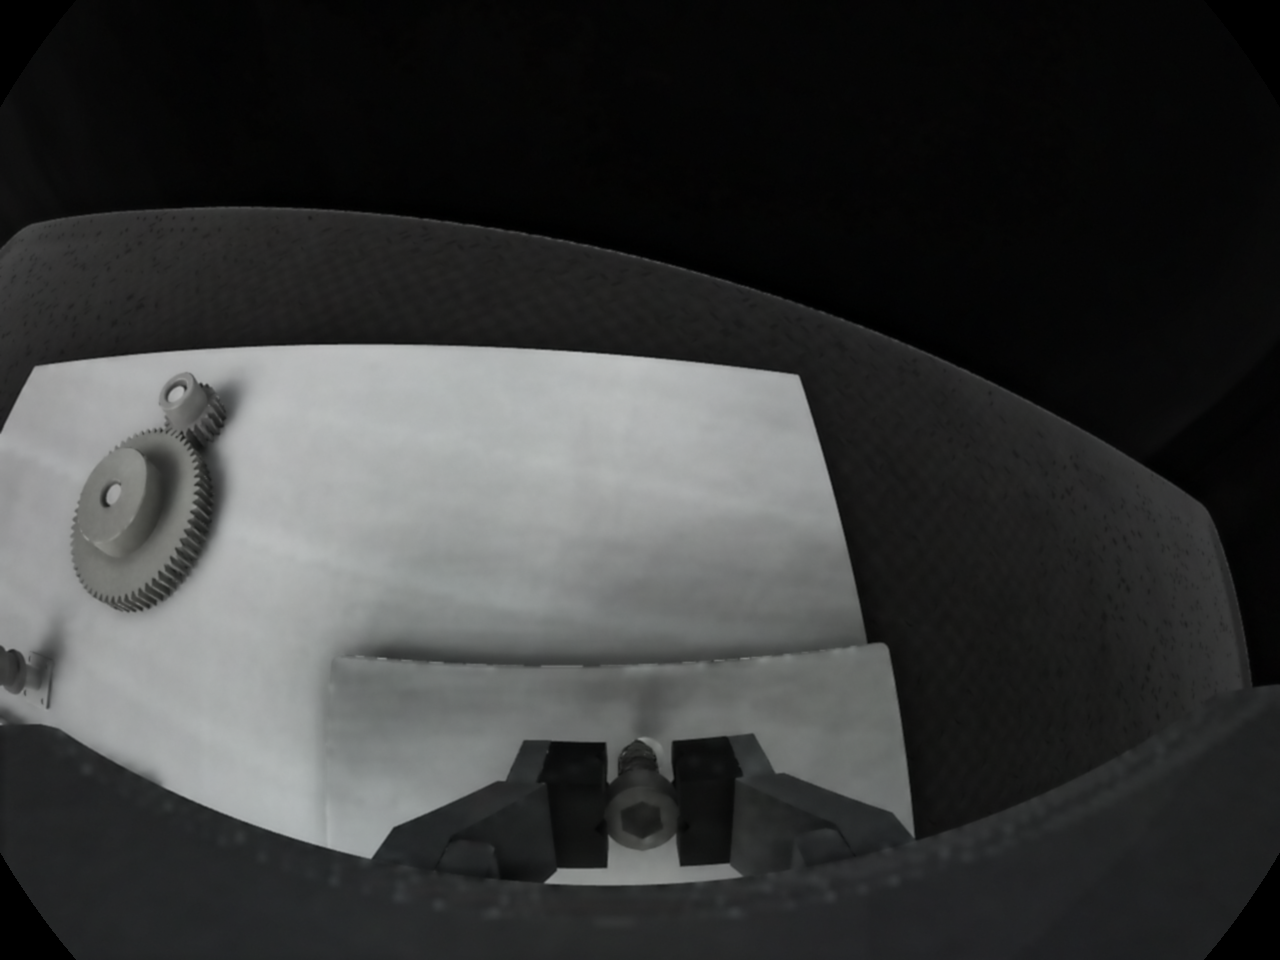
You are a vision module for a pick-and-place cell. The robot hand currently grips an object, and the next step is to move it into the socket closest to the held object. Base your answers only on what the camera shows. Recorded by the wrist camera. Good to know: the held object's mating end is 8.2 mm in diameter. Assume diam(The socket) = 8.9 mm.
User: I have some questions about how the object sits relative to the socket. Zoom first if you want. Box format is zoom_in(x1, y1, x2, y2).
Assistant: zoom_in(550, 700, 700, 850)
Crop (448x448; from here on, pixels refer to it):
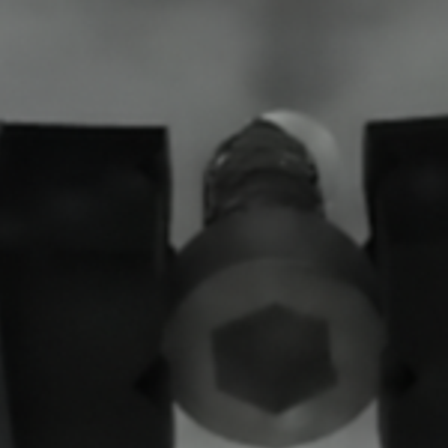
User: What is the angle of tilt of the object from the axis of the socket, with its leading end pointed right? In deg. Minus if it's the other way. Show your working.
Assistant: Leading end at (260, 176)
20 mm back along its center line: (270, 295)
If it were straight, that would be at (325, 182)
The difference has a component of 50.2 px left
At about 16.44 px/mm, that's 50.2 / 16.44 = 3.1 mm
Its back end leans asin(3.1 / 20) = 9° that way, so its leading end points right
Answer: 9
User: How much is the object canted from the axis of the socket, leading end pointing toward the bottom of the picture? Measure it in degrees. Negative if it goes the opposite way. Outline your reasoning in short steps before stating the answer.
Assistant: Leading end at (260, 176)
20 mm back along its center line: (270, 295)
If it were straight, that would be at (325, 182)
The difference has a component of 113.7 px toward the bottom of the picture
At about 15.85 px/mm, that's 113.7 / 15.85 = 7.2 mm
Its back end leans asin(7.2 / 20) = 21° that way, so its leading end points toward the top of the picture
Answer: -21
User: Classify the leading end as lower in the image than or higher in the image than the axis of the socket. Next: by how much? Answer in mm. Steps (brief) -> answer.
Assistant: Leading end at (260, 176), socket at (282, 167)
Gap along the axis ≈ 8.9 mm
Pushed straight in, it lands at (238, 174)
Its miss has a component of 6.1 px toward the bottom of the picture
Scale that way ≈ 12.29 px/mm
Offset = 6.1 / 12.29 = 0.5 mm
Answer: 0.5 mm lower
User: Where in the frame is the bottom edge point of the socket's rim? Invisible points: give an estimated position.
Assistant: (282, 223)
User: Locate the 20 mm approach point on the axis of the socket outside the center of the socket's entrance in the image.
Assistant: (345, 171)
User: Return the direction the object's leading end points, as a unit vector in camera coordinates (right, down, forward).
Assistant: [-0.03, 0.16, 0.99]
